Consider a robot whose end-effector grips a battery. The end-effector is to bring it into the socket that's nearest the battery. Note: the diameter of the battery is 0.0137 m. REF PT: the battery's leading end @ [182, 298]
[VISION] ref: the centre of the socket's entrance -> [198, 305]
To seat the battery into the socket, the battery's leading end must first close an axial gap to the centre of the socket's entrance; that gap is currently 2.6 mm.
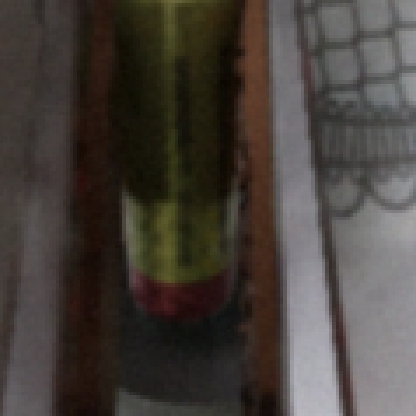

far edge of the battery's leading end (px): [181, 267]
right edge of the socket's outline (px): [259, 301]
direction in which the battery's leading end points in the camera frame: [-0.04, 0.80, 0.59]
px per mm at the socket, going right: 7.4
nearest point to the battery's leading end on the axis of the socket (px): [197, 292]
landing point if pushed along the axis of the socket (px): [183, 311]
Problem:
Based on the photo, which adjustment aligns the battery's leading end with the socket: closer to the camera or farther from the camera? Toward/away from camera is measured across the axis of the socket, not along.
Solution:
farther
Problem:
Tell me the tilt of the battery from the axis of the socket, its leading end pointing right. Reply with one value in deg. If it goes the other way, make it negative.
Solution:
-1
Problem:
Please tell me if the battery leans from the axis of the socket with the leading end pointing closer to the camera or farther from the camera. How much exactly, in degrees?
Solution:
closer, 1°
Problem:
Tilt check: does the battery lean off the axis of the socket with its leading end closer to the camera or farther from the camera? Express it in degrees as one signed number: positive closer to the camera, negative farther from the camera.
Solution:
1
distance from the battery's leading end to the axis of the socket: 2.3 mm
